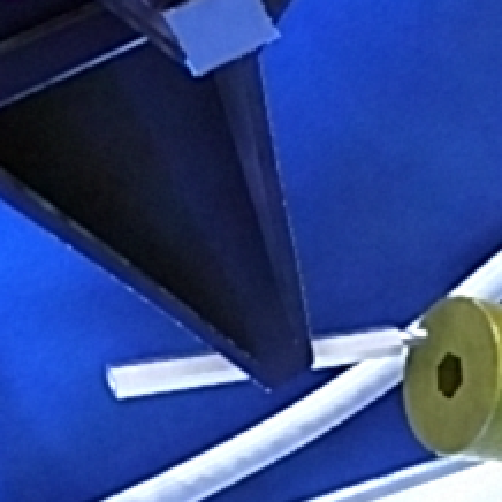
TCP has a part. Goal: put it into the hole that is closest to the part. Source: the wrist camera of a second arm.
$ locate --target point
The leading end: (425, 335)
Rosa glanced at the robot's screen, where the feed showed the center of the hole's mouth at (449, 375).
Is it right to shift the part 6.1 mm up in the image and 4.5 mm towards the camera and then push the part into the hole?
Not yet. That move goes the wrong way. Tilt the part's back end 19.9° up in the image and 13.5° towards the camera, pivoting on its leading end. Shift the part 6.1 mm down in the image and 4.5 mm towards the camera. Then slide it straight in.
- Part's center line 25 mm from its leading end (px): (279, 356)
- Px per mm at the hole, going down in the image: 5.6
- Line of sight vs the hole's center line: 56.3°
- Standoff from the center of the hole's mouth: 2.8 mm
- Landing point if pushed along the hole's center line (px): (439, 338)
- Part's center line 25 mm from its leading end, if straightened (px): (290, 307)
